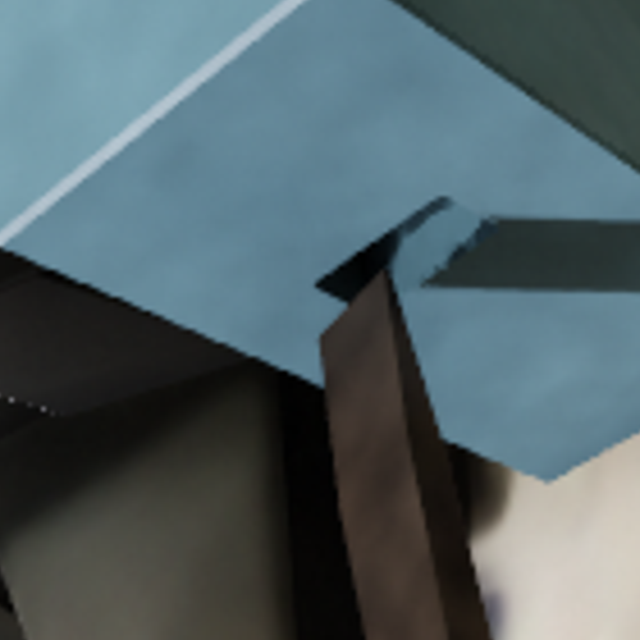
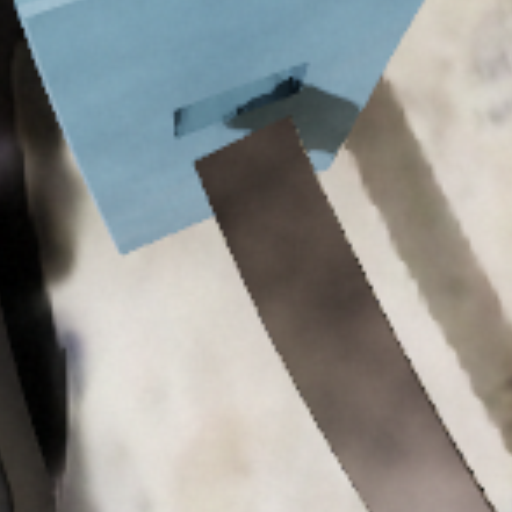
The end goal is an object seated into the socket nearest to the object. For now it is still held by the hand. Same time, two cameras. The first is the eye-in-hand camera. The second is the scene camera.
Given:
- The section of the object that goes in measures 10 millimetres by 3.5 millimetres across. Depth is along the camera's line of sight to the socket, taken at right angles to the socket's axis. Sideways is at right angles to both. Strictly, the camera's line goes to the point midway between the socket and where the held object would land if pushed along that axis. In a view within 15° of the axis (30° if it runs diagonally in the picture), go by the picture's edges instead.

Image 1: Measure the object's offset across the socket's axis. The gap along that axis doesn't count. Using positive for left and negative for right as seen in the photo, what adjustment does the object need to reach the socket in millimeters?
-5 mm

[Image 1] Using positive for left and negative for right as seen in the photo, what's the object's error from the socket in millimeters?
+5 mm

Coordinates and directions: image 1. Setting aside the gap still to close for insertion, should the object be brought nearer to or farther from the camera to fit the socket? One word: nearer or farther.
farther

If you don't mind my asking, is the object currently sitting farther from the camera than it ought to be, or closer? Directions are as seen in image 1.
closer

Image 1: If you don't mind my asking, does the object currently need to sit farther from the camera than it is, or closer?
farther

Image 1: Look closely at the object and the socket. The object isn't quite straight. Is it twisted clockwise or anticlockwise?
anticlockwise

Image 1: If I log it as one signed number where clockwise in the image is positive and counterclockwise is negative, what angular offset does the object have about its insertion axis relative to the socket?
-16°

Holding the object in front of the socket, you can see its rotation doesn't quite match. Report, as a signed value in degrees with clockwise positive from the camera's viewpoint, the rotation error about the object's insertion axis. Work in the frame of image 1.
-16 degrees
